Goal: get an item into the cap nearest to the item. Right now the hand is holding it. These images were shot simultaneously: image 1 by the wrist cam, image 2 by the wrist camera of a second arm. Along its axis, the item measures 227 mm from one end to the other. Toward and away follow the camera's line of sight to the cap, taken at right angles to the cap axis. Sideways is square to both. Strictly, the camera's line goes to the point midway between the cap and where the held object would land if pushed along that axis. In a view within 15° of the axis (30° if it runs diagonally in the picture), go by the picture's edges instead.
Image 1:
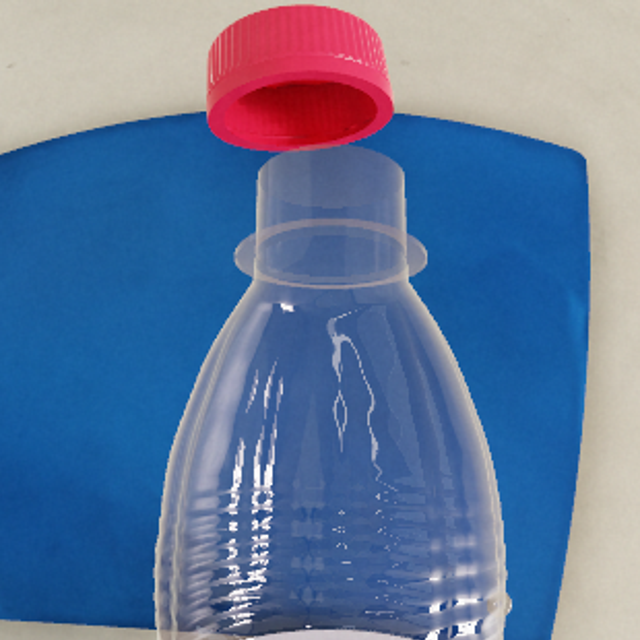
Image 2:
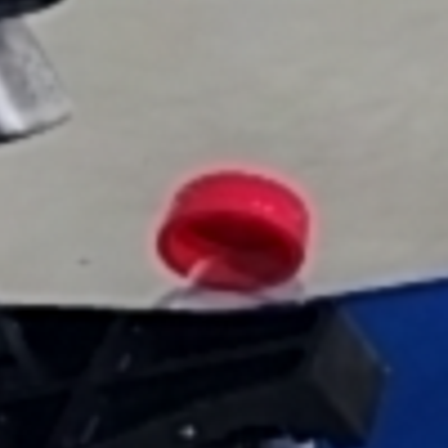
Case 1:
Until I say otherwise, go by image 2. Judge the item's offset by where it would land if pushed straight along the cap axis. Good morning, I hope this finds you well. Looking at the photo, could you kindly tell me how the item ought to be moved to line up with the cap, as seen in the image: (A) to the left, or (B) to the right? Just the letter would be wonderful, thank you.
A
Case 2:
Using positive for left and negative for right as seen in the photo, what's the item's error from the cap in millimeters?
-5.5 mm
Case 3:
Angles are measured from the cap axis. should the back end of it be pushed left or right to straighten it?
right
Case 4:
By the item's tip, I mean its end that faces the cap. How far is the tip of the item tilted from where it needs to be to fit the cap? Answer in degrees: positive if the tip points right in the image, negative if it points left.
+7°
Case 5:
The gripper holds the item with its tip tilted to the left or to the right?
The tip is tilted to the right.
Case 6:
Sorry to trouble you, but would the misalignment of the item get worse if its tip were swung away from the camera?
Yes
